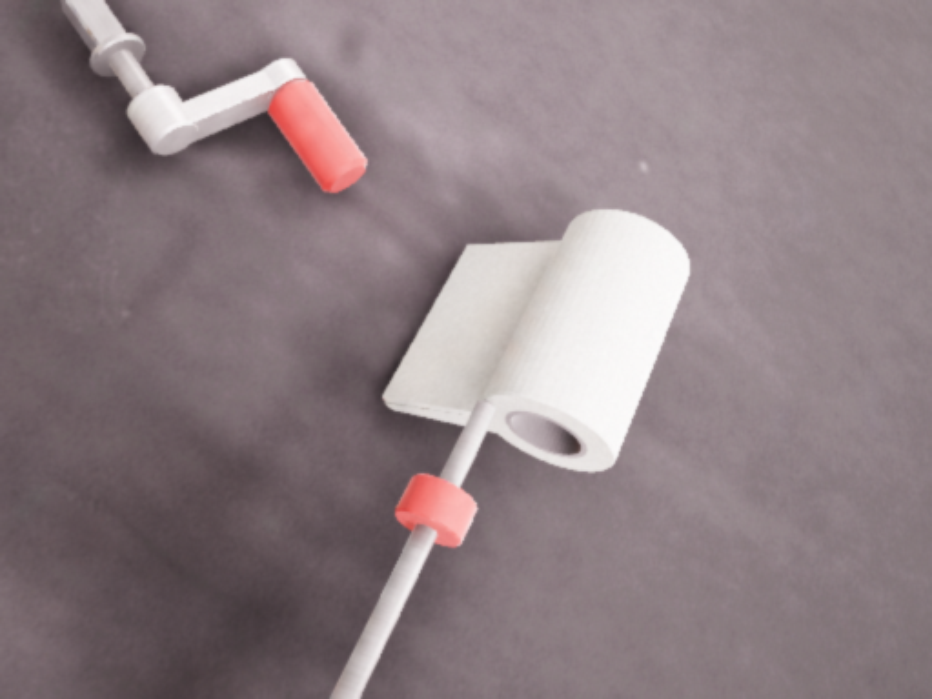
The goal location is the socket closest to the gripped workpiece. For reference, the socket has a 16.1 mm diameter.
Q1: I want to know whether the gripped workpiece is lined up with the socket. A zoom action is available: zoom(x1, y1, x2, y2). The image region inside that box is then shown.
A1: zoom(260, 260, 650, 650)
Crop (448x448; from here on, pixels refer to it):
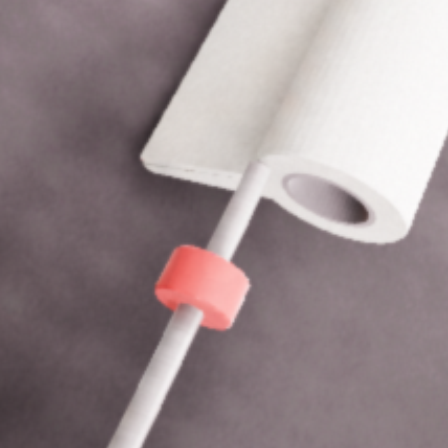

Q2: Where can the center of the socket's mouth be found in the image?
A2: (328, 200)

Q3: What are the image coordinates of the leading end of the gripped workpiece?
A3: (262, 164)

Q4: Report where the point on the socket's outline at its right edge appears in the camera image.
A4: (367, 219)

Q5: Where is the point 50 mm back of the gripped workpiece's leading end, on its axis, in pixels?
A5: (132, 431)

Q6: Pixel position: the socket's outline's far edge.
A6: (320, 214)

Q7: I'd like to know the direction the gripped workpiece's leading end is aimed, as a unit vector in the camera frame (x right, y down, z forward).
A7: [0.41, -0.79, 0.46]

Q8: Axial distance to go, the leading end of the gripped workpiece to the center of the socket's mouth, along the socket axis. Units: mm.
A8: 2.4 mm

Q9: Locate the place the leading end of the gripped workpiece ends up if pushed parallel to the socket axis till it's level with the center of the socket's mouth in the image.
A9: (267, 153)

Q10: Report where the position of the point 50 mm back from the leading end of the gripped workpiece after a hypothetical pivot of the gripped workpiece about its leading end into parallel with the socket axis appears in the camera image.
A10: (130, 432)

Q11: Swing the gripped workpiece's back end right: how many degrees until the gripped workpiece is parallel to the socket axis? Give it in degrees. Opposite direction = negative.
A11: 0

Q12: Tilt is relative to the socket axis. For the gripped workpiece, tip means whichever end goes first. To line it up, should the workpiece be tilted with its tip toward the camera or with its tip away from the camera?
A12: Tilt it 3° with its tip toward the camera.

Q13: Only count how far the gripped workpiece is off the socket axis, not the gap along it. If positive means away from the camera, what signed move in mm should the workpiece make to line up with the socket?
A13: +8.1 mm

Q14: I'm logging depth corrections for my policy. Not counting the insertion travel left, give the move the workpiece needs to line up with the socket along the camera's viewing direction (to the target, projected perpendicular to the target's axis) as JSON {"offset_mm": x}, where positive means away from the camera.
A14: {"offset_mm": 8.1}

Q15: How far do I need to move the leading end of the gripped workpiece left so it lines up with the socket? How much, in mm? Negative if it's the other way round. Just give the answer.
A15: -13.6

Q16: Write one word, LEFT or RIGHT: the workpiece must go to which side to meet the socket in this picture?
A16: RIGHT

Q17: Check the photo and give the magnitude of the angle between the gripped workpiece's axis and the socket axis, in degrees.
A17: 3 degrees
